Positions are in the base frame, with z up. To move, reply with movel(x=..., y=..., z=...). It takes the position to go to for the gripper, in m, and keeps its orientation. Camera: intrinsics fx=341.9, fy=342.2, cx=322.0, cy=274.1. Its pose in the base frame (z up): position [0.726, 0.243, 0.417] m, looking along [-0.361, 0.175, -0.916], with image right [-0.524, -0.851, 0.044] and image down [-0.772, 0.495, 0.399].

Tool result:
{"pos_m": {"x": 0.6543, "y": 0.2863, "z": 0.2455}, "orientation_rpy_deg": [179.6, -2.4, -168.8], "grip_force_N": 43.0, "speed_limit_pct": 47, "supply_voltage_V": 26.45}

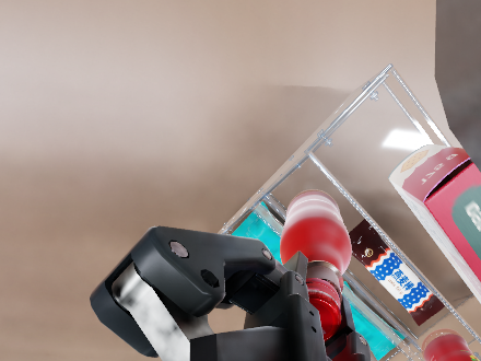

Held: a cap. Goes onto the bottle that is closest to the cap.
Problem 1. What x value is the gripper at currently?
0.6543
